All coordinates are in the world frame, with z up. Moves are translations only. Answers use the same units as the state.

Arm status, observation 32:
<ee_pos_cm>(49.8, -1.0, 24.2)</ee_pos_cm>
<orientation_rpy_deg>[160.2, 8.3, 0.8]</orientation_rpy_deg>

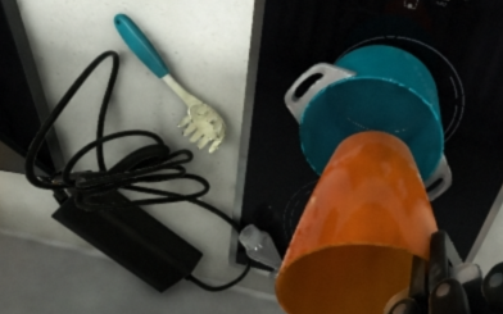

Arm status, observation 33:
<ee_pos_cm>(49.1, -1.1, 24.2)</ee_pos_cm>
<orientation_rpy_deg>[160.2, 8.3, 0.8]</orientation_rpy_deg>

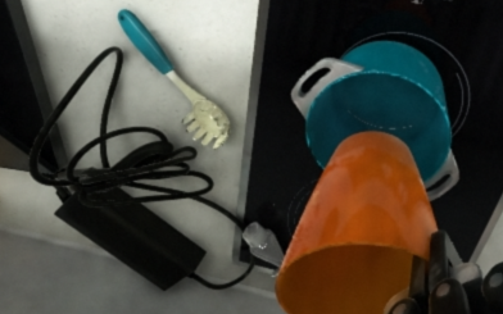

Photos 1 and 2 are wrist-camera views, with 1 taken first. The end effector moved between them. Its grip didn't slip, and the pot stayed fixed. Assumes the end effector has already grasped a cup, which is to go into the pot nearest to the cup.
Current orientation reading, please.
[160.2, 8.3, 0.8]
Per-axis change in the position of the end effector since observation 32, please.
(-0.7, -0.1, 0.0)
